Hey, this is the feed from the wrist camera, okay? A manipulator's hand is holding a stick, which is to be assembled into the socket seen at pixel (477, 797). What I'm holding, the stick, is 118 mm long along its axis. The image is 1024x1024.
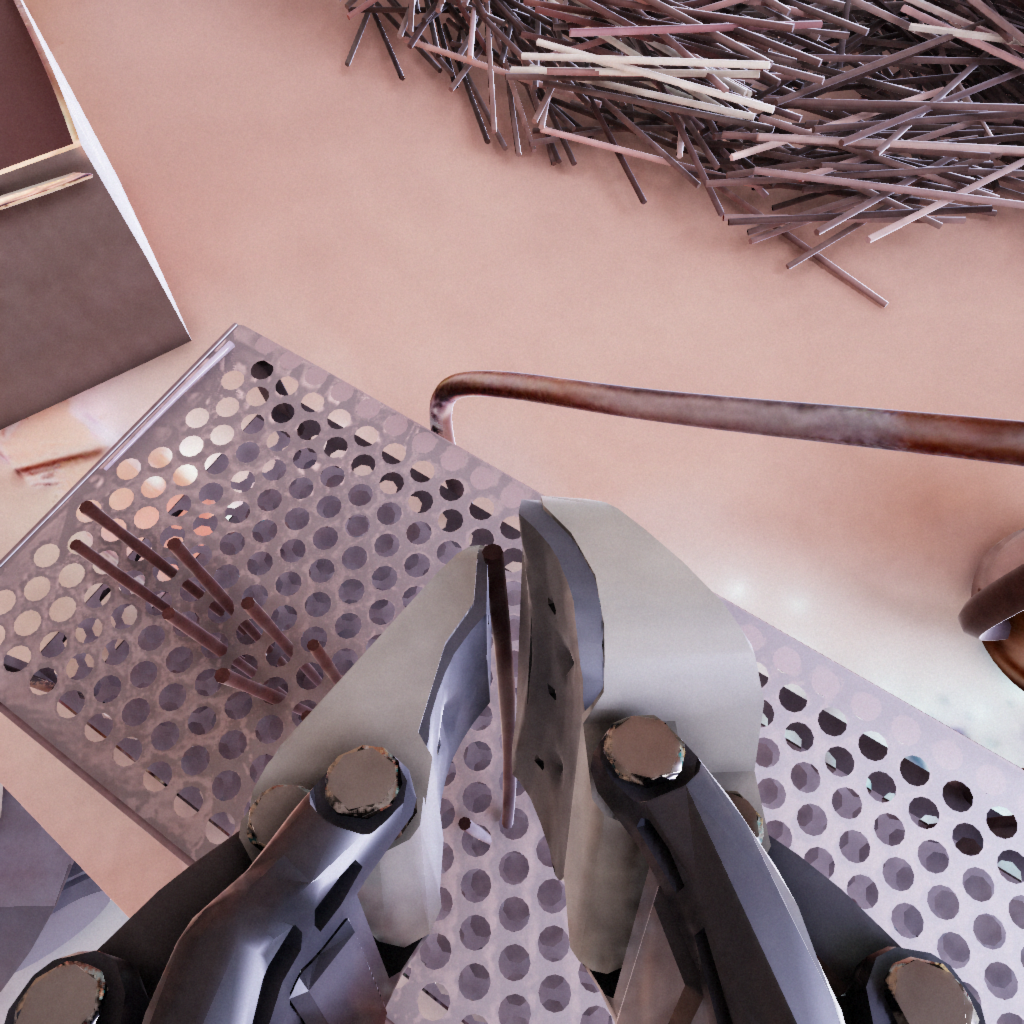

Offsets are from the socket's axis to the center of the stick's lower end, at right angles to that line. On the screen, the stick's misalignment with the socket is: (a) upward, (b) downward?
(b) downward
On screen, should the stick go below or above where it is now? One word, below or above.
above
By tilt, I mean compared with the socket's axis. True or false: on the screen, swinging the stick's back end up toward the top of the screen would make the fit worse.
True
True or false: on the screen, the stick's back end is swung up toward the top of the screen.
True
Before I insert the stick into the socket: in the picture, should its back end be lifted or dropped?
Dropped
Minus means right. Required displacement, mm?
8 mm
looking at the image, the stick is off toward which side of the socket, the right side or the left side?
the right side
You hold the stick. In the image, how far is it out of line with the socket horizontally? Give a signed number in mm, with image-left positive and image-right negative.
-8 mm
